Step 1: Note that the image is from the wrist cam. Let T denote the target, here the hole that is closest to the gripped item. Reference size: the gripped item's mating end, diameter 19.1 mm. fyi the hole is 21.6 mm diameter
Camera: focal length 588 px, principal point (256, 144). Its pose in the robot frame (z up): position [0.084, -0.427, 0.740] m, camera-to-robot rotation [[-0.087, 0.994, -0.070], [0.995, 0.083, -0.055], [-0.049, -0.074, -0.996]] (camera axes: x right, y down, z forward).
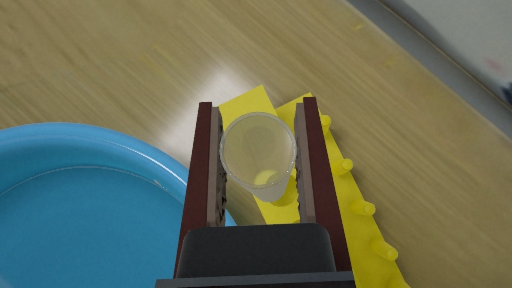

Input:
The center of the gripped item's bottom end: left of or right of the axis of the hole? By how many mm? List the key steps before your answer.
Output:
Leading end at (269, 186), hole at (281, 189)
Gap along the axis ≈ 15.3 mm
Pushed straight in, it lands at (269, 186)
Its miss has a component of 12.1 px left
Scale that way ≈ 1.63 px/mm
Offset = 12.1 / 1.63 = 7.4 mm
=> left, 7.4 mm
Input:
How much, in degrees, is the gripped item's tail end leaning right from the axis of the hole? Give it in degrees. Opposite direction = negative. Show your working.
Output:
Leading end at (269, 186)
50 mm back along its center line: (267, 181)
If it were straight, that would be at (266, 185)
The difference has a component of 1.1 px right
At about 1.98 px/mm, that's 1.1 / 1.98 = 0.6 mm
Its tail end leans asin(0.6 / 50) = 1° that way, so its leading end points left
=> 1
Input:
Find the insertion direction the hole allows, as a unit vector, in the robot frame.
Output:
[0.00, 0.00, -1.00]
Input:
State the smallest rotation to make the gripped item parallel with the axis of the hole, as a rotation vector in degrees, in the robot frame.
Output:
[0, 2, 0]
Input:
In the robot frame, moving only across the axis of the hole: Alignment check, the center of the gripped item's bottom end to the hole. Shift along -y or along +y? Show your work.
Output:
Move right ≈ 7.4 mm, along [-0.09, 1.00, 0.00]
Move down in the image ≈ 2.0 mm, along [1.00, 0.09, 0.00]
y: 7.4 × 1.0 + 2.0 × 0.09 = 7.6 mm
=> +y
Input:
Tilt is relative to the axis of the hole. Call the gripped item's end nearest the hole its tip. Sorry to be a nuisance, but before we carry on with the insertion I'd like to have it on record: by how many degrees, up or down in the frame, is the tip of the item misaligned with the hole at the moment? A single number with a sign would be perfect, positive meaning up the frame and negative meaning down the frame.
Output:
-2°
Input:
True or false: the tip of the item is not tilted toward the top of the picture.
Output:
True
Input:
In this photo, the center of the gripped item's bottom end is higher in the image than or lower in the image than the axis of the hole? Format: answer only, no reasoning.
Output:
higher
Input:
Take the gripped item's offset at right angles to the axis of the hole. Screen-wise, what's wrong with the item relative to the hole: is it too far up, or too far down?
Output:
It's too far up on the screen.
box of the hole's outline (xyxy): [264, 171, 299, 207]
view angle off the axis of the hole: 0 degrees
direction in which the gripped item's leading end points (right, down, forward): [0.04, 0.12, 0.99]
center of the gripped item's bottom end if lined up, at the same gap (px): (281, 189)
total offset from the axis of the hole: 7.7 mm
